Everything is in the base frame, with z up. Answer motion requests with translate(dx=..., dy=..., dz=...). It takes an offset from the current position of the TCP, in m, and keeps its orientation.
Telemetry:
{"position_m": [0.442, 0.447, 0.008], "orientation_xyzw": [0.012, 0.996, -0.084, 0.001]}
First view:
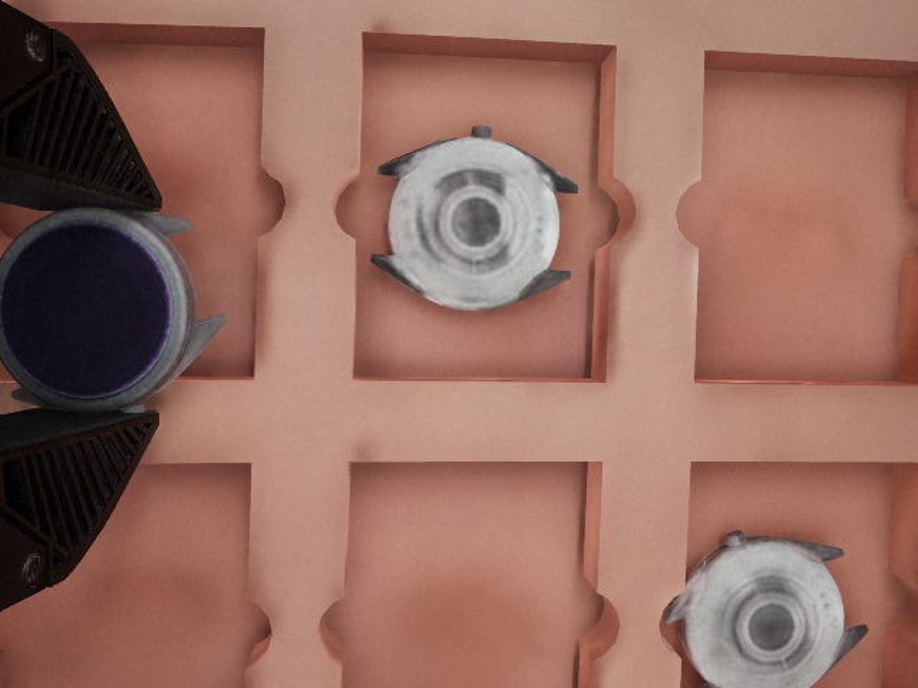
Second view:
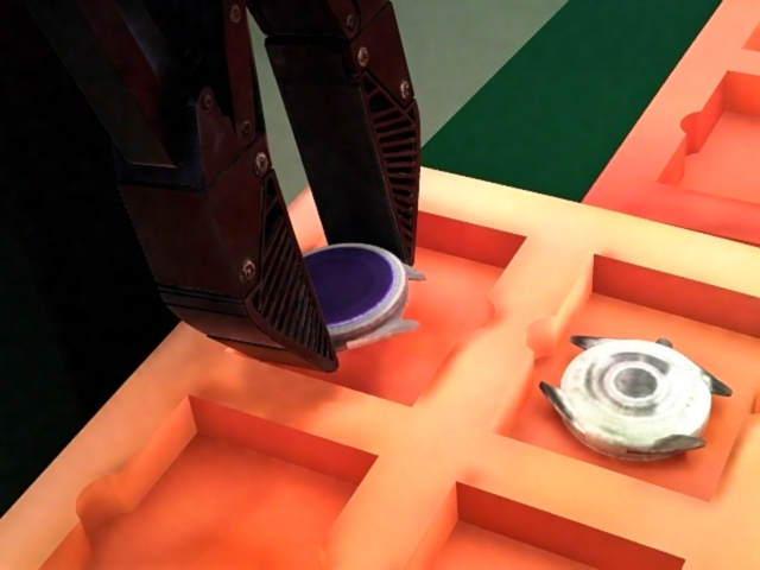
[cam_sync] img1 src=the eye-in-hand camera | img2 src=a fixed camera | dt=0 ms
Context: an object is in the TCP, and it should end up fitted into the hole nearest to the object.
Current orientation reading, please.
[0.012, 0.996, -0.084, 0.001]
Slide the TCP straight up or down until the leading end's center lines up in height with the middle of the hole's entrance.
translate(dx=0.000, dy=0.000, dz=-0.012)
